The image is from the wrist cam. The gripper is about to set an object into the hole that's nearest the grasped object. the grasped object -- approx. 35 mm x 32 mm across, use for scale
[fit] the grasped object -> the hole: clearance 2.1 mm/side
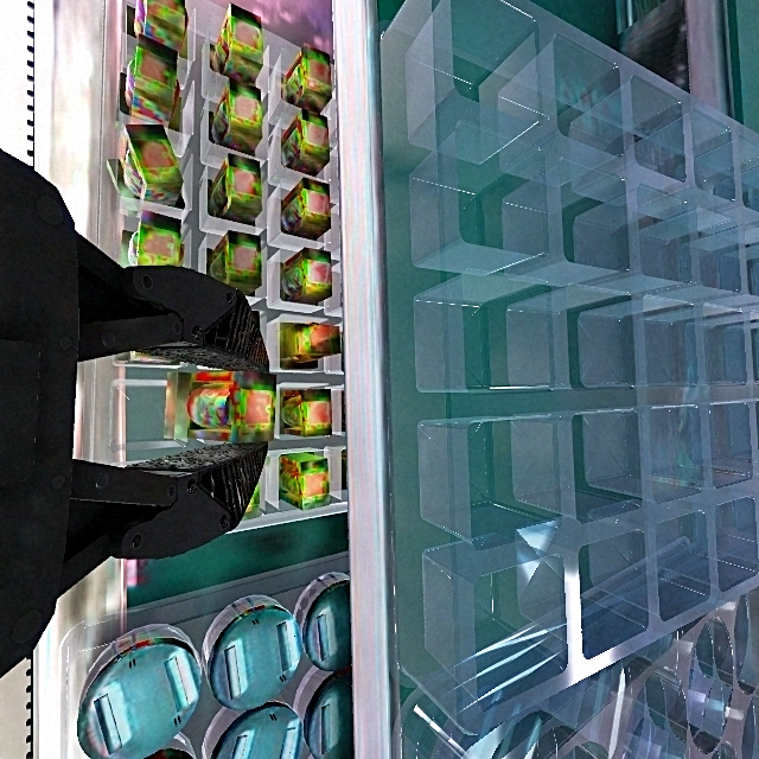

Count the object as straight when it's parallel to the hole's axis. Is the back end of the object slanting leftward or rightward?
It slants rightward.
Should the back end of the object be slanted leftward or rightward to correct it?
It should be slanted leftward.
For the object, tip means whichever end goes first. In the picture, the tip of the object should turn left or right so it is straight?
right
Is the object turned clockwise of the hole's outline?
Yes.
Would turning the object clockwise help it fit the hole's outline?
No.
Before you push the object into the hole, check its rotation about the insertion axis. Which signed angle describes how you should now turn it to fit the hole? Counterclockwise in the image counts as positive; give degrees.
+2°
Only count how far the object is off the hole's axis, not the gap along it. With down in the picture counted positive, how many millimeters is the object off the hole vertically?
-5 mm
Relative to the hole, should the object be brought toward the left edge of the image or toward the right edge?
It should be brought toward the left edge.
